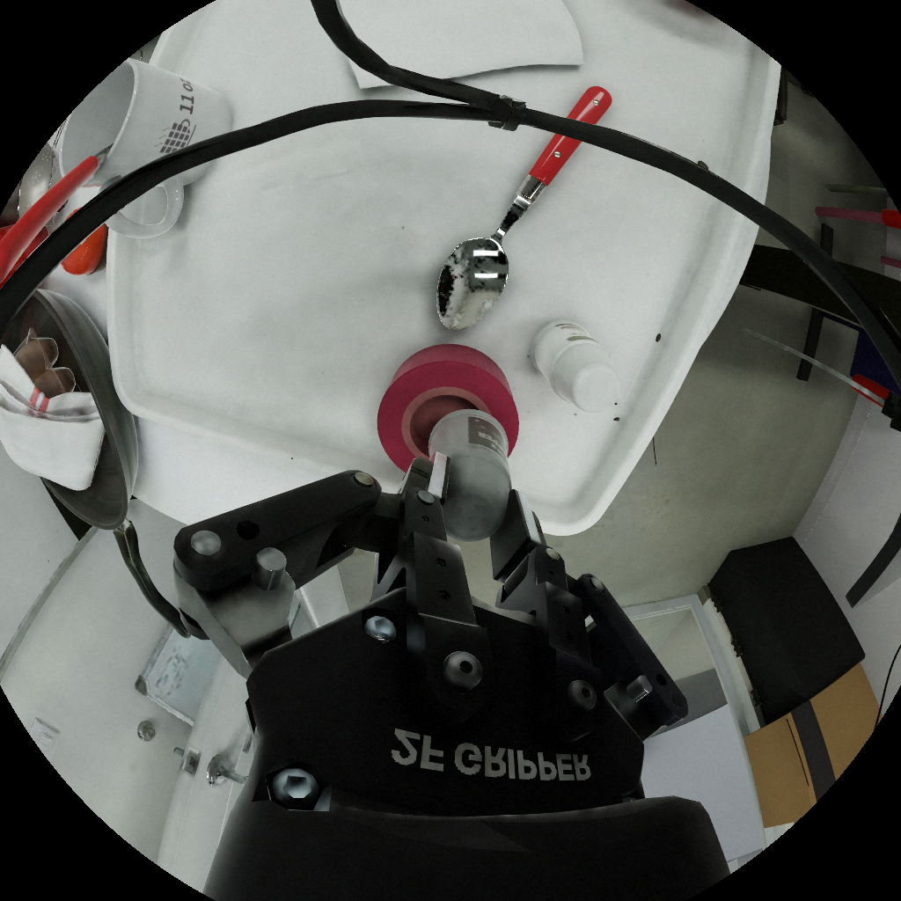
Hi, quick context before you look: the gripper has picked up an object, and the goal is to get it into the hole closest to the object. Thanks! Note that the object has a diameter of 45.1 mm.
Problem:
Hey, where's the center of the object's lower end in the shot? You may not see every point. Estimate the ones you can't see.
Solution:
(468, 446)
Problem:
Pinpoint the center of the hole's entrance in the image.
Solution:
(447, 430)
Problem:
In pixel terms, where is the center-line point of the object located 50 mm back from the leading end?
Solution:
(469, 488)
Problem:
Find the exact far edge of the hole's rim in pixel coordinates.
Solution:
(447, 461)
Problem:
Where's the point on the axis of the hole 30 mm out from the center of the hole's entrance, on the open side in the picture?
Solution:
(445, 457)
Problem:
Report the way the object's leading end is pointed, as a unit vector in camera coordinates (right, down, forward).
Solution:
[0.04, -0.38, 0.93]
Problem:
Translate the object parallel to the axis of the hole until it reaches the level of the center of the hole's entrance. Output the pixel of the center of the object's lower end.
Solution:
(467, 432)
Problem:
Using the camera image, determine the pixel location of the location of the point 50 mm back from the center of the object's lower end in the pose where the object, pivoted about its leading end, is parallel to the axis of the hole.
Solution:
(469, 505)
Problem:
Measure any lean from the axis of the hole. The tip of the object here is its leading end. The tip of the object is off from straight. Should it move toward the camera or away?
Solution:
toward
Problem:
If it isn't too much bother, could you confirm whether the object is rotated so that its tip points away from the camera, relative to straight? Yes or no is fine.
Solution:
Yes
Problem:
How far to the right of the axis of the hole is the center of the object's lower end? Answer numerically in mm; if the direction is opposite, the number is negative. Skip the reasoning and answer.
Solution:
+12.4
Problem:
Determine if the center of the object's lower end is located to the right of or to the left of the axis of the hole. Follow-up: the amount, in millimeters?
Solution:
Right, 12.4 mm
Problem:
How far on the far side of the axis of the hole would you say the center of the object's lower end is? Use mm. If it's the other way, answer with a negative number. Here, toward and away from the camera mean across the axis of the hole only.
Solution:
+1.4
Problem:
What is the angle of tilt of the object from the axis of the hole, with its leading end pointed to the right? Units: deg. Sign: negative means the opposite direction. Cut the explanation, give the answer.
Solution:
+1
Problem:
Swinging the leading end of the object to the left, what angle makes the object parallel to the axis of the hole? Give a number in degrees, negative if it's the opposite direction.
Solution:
+1
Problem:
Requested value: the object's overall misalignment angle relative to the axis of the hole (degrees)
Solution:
10°
